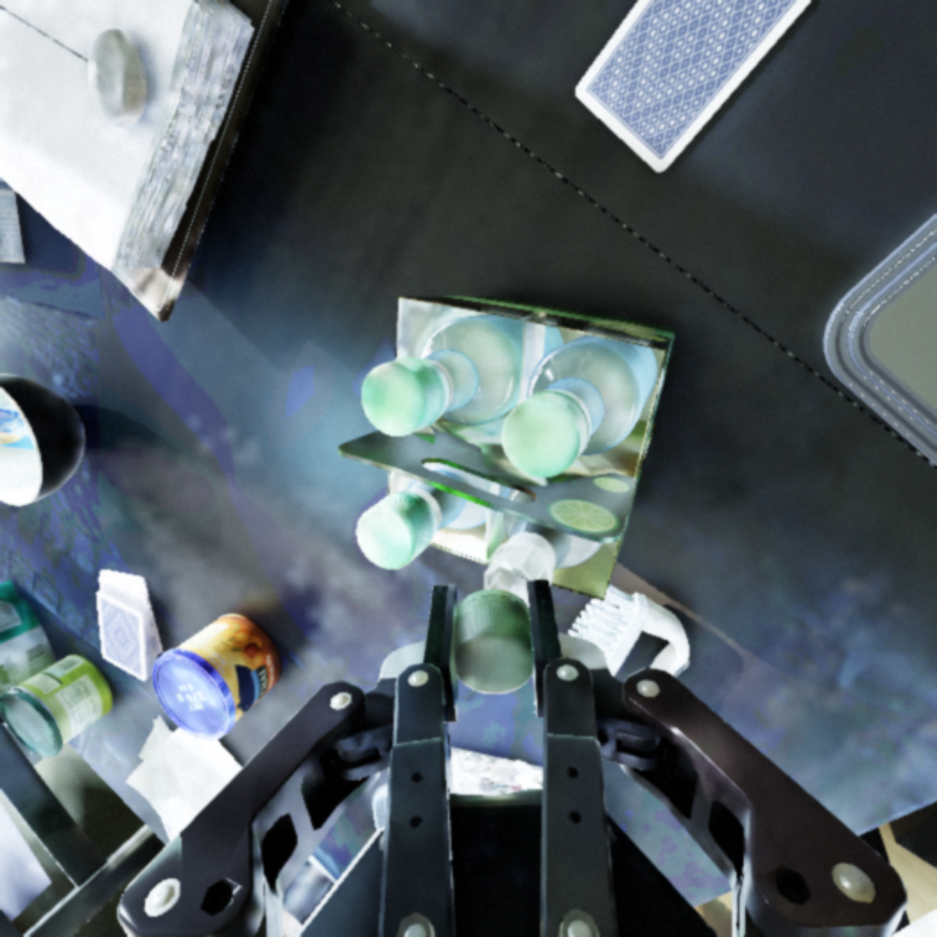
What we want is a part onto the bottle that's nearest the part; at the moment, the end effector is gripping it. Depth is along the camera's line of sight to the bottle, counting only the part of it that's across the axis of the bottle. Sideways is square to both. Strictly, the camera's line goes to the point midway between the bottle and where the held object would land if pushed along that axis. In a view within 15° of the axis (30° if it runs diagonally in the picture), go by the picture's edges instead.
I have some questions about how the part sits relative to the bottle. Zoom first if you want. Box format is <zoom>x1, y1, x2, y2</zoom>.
<zoom>410, 530, 570, 690</zoom>
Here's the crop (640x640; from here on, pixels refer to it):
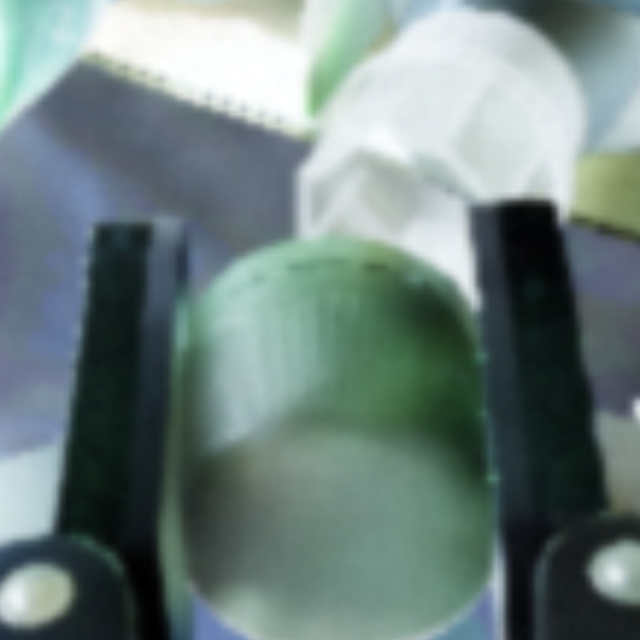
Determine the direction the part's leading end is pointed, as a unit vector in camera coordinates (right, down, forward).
[0.03, -0.44, 0.90]
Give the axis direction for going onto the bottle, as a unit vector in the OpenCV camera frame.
[0.38, -0.29, 0.88]
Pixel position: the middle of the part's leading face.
(334, 356)
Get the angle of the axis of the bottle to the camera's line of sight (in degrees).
35°
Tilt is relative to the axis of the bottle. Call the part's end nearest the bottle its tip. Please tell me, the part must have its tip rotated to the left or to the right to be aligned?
To the right.
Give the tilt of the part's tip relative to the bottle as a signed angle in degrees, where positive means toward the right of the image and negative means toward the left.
-22°
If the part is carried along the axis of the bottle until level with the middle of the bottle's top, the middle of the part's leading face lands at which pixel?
(395, 259)
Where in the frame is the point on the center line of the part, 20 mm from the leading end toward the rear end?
(338, 543)
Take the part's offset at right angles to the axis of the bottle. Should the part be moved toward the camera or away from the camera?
toward the camera
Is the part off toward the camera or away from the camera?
away from the camera
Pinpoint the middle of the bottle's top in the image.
(401, 233)
